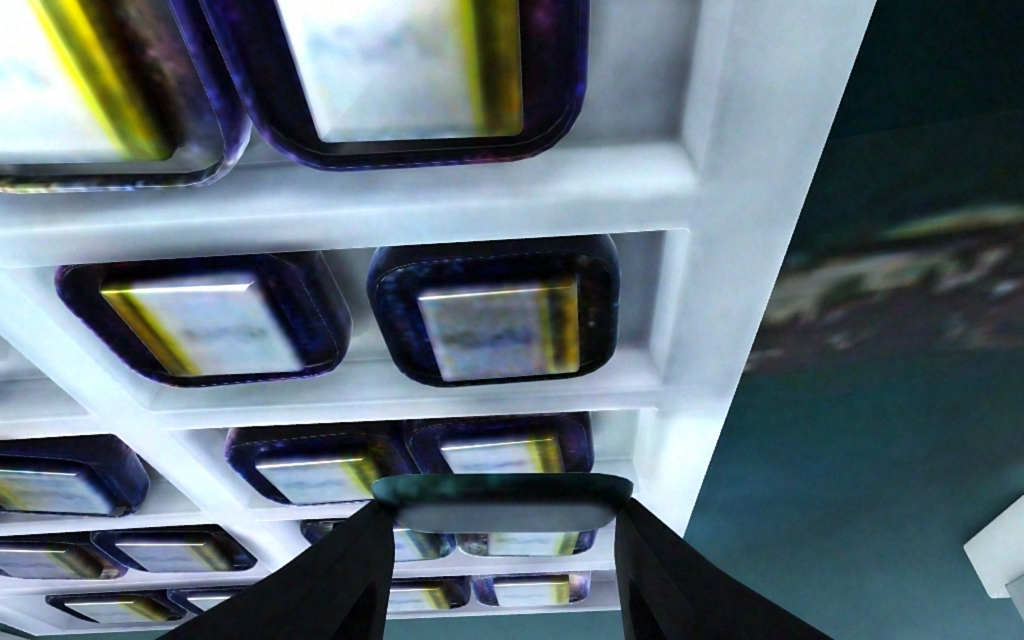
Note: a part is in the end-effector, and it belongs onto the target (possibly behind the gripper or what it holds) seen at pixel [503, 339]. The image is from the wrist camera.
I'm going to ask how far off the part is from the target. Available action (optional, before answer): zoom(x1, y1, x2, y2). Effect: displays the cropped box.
zoom(320, 210, 750, 640)
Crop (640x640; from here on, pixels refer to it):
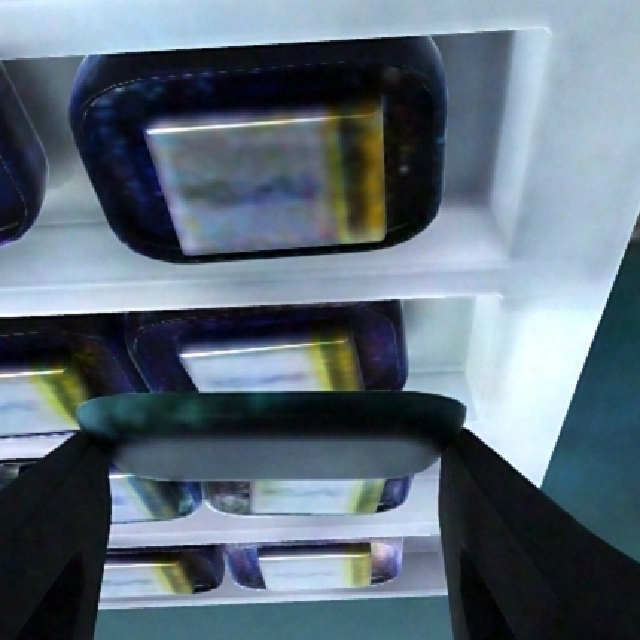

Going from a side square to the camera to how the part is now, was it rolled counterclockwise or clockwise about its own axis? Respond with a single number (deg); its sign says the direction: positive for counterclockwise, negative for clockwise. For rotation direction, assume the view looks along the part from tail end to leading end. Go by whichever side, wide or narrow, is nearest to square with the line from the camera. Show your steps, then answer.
Across its leading end, its midline runs from (93, 430) to (454, 427)
Square to the camera, that would run from (92, 429) to (453, 428)
So it's rolled about 1° counterclockwise
Answer: 1

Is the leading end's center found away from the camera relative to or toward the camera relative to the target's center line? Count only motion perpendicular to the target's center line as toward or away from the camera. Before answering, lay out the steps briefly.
Leading end at (273, 428), target at (273, 192)
Gap along the axis ≈ 23.3 mm
Pushed straight on, it lands at (271, 277)
Its miss has a component of 84.2 px away from the camera
Scale that way ≈ 4.38 px/mm
Offset = 84.2 / 4.38 = 19.2 mm
Answer: away

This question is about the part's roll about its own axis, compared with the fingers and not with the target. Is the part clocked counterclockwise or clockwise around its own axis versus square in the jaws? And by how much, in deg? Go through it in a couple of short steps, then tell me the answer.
Across its leading end, its midline runs from (93, 430) to (454, 427)
Square in the fingers, that would run from (93, 430) to (454, 427)
So it's rolled about 0°
Answer: 0°

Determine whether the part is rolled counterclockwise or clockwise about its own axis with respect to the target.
clockwise

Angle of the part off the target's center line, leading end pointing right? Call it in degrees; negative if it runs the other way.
1

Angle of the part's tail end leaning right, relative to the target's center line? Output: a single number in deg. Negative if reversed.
-1

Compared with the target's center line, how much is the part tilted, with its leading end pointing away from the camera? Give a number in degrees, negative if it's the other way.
-13

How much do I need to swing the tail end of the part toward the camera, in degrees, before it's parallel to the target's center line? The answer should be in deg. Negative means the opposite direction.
13
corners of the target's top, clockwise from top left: (138, 131), (383, 109), (388, 245), (181, 261)
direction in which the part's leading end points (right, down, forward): [-0.01, -0.88, 0.48]
